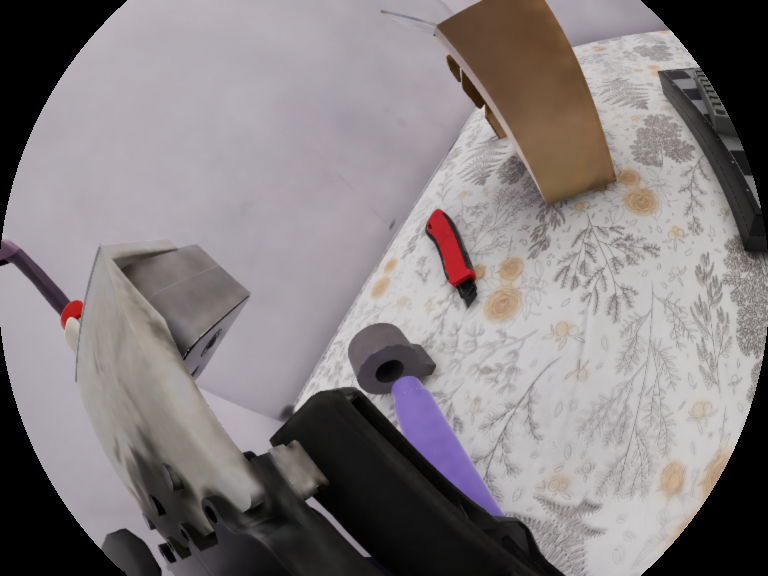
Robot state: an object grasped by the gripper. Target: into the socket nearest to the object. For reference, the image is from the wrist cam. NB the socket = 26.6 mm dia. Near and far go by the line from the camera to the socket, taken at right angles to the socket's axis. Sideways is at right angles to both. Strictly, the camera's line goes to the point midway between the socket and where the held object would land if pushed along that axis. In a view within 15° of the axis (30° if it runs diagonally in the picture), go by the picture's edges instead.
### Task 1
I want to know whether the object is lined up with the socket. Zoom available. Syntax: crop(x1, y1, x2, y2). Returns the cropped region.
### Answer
crop(300, 300, 480, 480)
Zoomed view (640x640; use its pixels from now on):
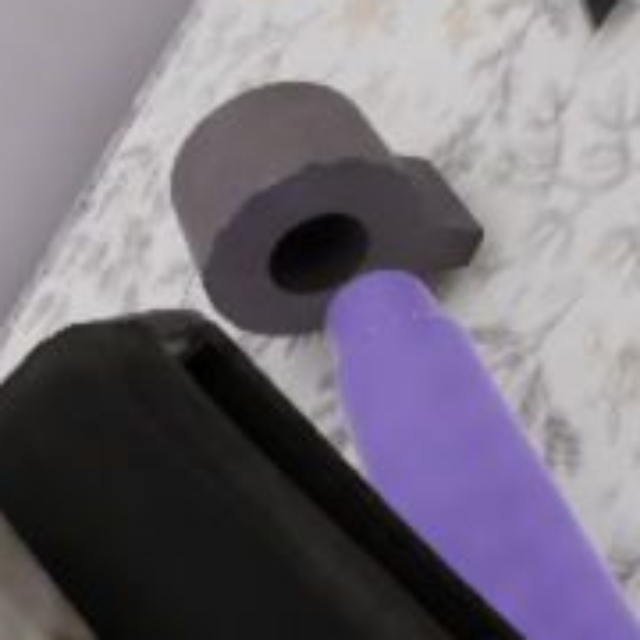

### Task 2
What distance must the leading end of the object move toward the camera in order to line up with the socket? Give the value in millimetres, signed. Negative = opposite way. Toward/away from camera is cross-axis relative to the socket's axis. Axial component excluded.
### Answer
-0.7

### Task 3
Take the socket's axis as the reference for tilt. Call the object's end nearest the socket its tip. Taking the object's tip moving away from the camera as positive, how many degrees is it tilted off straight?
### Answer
10°

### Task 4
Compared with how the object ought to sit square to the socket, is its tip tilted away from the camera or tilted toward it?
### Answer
Away from the camera

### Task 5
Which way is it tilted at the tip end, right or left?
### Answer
right

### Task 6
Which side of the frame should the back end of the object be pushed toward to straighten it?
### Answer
Right
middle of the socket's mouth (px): (319,255)
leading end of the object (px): (377,310)
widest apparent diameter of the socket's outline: 108 px
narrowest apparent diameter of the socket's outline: 72 px
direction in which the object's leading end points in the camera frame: [-0.21, -0.30, 0.93]
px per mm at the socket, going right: 4.1
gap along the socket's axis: 24.5 mm
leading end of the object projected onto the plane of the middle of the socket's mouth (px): (336,243)
